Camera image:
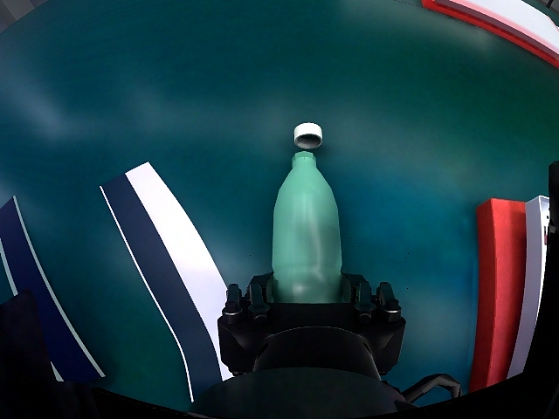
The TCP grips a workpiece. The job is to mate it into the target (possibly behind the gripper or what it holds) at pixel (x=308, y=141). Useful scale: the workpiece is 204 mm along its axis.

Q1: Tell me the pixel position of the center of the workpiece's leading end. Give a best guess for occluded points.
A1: (303, 158)
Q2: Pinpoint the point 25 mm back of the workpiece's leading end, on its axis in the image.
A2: (304, 177)
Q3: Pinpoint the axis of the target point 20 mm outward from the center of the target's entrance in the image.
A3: (309, 157)
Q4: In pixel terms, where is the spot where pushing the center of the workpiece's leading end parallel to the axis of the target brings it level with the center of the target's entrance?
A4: (303, 144)
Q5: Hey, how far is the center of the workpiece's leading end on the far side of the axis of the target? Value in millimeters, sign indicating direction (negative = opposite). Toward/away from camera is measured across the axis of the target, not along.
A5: 4.7
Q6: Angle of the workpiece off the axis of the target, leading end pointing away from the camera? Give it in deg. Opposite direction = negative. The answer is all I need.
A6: 9
